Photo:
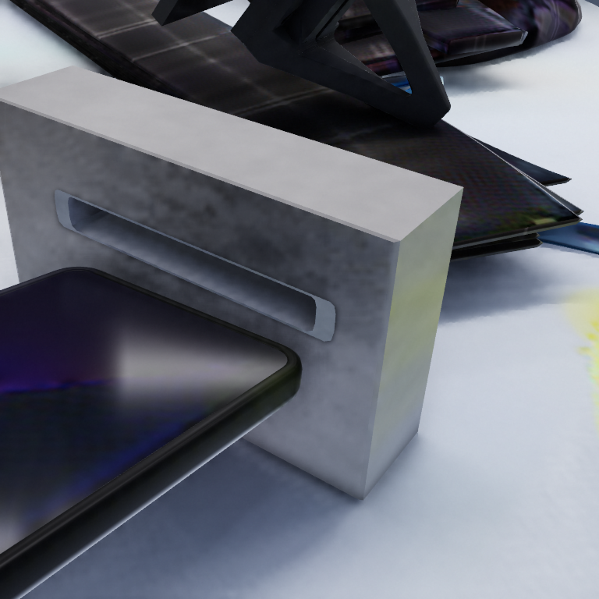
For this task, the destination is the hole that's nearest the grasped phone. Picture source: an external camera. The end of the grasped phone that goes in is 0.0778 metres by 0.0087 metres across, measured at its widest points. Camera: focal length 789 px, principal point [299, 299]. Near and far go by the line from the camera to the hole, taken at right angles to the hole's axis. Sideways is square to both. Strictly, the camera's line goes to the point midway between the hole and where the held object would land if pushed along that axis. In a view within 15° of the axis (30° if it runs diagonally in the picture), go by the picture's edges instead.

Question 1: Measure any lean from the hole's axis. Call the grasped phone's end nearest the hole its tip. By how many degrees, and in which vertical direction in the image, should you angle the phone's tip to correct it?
7° up
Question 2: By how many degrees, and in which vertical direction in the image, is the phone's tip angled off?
7° down
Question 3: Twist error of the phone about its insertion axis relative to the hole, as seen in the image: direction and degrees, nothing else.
counterclockwise 3°
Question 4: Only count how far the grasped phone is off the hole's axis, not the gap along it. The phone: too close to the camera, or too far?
Too far
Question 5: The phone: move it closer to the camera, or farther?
Closer
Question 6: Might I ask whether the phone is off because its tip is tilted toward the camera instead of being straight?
No
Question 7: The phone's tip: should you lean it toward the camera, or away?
toward
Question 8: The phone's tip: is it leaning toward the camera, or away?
away
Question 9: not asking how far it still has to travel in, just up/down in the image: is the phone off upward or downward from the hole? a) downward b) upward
a
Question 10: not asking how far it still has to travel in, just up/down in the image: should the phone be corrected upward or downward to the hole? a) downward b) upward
b
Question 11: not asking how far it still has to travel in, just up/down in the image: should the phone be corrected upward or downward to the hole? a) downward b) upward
b
